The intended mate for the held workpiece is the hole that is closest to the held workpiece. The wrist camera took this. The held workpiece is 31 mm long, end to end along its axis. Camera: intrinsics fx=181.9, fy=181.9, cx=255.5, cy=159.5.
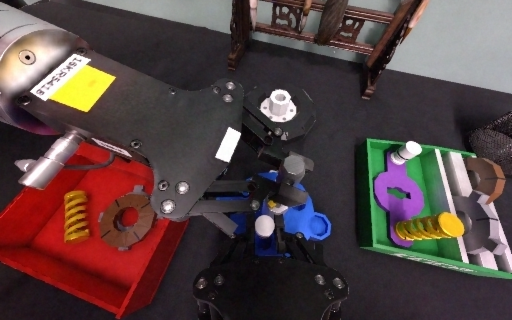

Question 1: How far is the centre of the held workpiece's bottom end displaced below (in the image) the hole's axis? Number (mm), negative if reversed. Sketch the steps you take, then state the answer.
Leading end at [263, 229], hole at [264, 240]
Gap along the axis ≈ 12.7 mm
Pushed straight in, it lands at [262, 230]
Its miss has a component of 9.7 px up in the image
Scale that way ≈ 0.98 px/mm
Offset = 9.7 / 0.98 = 9.9 mm
Final answer: -9.9
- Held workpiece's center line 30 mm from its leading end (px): [264, 225]
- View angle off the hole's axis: 4°
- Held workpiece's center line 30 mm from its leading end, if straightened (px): [265, 226]
